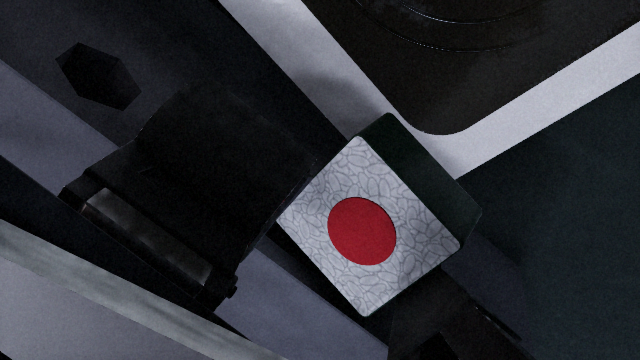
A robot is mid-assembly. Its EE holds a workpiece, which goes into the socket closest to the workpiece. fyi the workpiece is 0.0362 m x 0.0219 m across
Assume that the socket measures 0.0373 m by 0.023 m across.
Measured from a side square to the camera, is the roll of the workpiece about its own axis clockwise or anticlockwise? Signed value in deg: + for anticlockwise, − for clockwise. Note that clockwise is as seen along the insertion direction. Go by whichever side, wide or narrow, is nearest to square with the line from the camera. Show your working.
Across its leading end, its midline runs from [290, 203] to [378, 300]
Square to the camera, that would run from [292, 202] to [377, 301]
So it's rolled about 3° anticlockwise
Answer: 3

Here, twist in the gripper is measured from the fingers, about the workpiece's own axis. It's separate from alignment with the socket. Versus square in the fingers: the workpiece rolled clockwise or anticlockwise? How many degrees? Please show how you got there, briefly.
Across its leading end, its midline runs from [290, 203] to [378, 300]
Square in the fingers, that would run from [284, 211] to [383, 290]
So it's rolled about 14° clockwise
Answer: 14 deg clockwise

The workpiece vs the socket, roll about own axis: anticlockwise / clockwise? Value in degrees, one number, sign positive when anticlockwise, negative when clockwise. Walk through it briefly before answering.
Across its leading end, its midline runs from [290, 203] to [378, 300]
Matched to the socket, that would run from [282, 215] to [384, 286]
So it's rolled about 20° clockwise
Answer: -20

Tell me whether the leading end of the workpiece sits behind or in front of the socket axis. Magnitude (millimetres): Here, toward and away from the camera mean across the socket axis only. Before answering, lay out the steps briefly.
Leading end at [334, 251], socket at [318, 243]
Gap along the axis ≈ 4.7 mm
Pushed straight in, it lands at [323, 260]
Its miss has a component of 5.7 px toward the viewer
Scale that way ≈ 2.03 px/mm
Offset = 5.7 / 2.03 = 2.8 mm
Answer: 2.8 mm in front

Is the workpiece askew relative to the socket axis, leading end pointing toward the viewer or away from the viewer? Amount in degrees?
3 deg away

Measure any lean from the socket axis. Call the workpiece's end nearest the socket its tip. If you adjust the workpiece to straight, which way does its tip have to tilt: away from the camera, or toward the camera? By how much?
Toward the camera, 3 degrees

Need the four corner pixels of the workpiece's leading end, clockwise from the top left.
[271, 218], [308, 190], [391, 282], [364, 320]

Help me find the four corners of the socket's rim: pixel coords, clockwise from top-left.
[276, 182], [369, 254], [361, 308], [257, 230]

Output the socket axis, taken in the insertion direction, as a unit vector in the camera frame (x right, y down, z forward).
[-0.64, 0.57, 0.51]

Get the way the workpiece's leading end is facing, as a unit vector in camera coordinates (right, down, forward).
[-0.59, 0.59, 0.56]

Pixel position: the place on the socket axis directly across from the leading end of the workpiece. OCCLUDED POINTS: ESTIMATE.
[328, 235]

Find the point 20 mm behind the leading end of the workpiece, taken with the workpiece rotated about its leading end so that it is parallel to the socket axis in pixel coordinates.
[384, 212]
